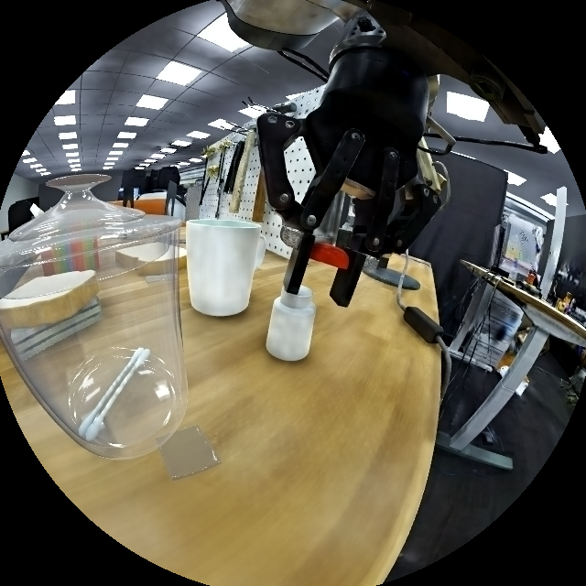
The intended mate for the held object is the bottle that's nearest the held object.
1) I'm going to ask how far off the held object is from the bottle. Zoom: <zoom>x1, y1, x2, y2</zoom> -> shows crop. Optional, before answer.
<zoom>260, 220, 390, 350</zoom>
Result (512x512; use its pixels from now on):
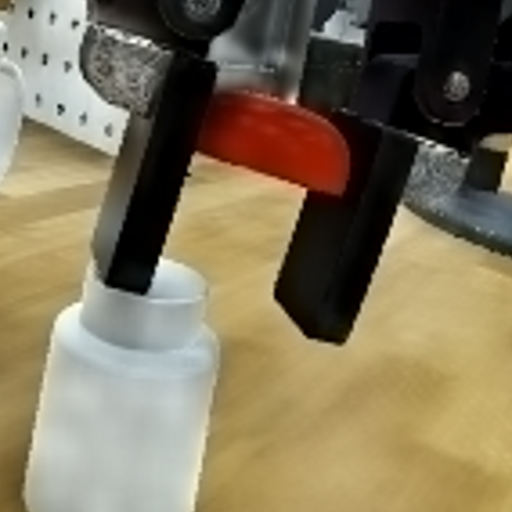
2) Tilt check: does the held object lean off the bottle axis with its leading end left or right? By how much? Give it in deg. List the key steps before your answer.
Leading end at (257, 170)
10 mm back along its center line: (274, 112)
If it were straight, that would be at (269, 112)
The difference has a component of 6.1 px right
At about 6.06 px/mm, that's 6.1 / 6.06 = 1.0 mm
Its rear end leans asin(1.0 / 10) = 6° that way, so its leading end points left
=> Left, 6°
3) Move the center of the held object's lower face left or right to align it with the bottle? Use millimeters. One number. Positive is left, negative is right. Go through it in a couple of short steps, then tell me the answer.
Leading end at (257, 170), bottle at (149, 274)
Gap along the axis ≈ 22.4 mm
Pushed straight on, it lands at (231, 293)
Its miss has a component of 84.1 px right
Scale that way ≈ 5.7 px/mm
Offset = 84.1 / 5.7 = 14.8 mm
=> +14.8
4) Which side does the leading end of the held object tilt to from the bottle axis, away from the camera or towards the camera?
Towards
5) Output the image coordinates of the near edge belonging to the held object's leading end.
(263, 174)
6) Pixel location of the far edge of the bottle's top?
(155, 254)
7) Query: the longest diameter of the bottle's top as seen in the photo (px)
123 px
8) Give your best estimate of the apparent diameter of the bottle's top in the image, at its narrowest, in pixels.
43 px
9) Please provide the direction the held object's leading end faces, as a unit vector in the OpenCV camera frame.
[-0.28, 0.94, 0.20]
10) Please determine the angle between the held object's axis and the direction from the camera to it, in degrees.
89°
